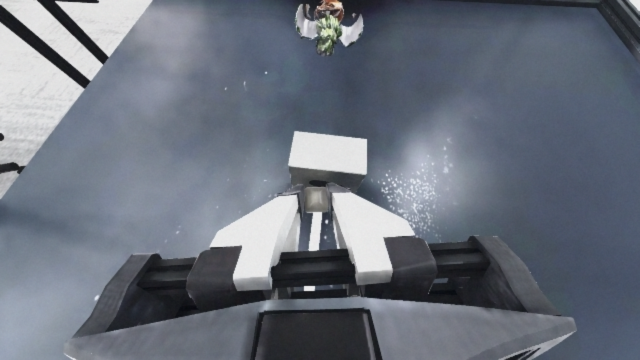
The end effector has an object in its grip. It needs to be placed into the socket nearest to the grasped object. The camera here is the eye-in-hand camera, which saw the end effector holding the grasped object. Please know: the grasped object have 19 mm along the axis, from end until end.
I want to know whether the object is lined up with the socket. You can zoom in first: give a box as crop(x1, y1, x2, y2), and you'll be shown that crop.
crop(250, 140, 350, 240)
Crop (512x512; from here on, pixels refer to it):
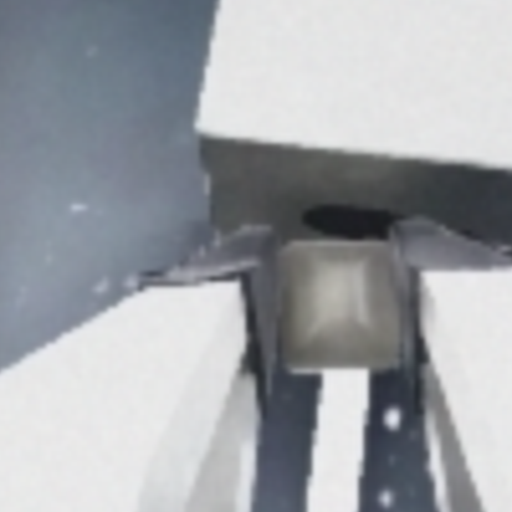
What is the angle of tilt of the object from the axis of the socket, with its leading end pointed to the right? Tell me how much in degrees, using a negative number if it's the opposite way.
-9
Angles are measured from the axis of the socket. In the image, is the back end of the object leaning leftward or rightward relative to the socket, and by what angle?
Rightward, 9°
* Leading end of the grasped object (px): (336, 245)
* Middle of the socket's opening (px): (361, 224)
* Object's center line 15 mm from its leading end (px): (340, 340)
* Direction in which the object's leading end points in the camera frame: [-0.05, -0.91, 0.40]
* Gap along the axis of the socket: 4 mm
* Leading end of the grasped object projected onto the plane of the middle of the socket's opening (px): (338, 222)
